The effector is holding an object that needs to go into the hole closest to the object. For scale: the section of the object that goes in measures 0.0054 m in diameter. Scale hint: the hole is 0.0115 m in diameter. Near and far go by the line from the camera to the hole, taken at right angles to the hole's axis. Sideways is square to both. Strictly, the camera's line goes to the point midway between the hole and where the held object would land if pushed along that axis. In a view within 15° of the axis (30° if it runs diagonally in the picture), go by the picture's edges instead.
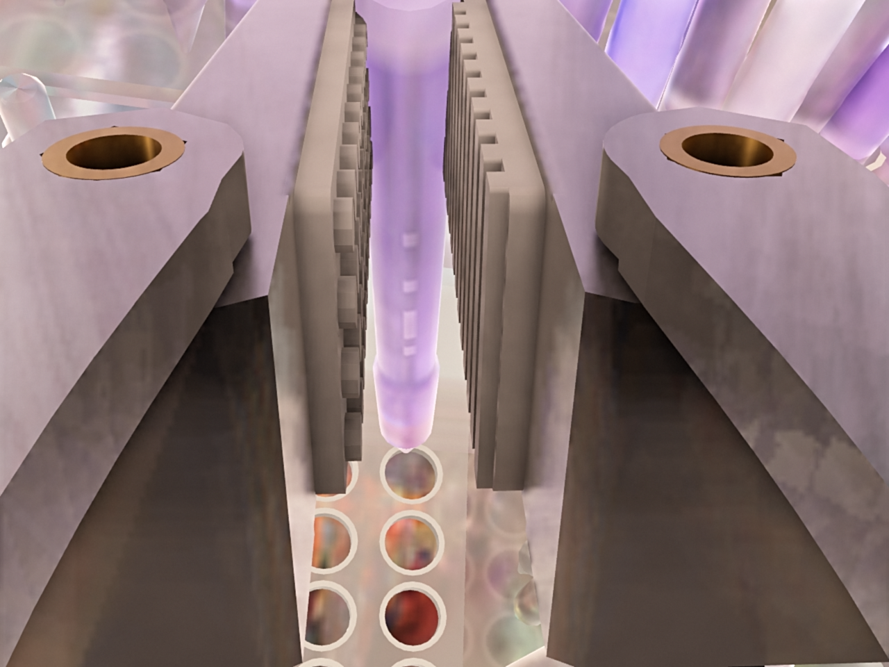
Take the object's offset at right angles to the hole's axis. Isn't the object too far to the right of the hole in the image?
No

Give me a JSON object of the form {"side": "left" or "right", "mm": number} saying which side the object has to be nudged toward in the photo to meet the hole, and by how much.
{"side": "right", "mm": 3.2}

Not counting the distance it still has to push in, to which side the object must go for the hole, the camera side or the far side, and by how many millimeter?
To the camera side, 1.7 mm.

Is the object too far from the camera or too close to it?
Too far from the camera, by 1.7 mm.

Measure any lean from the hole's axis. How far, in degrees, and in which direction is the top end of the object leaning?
8° to the left

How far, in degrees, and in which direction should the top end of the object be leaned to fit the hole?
8° to the right

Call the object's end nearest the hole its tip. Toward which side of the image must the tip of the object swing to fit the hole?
Left
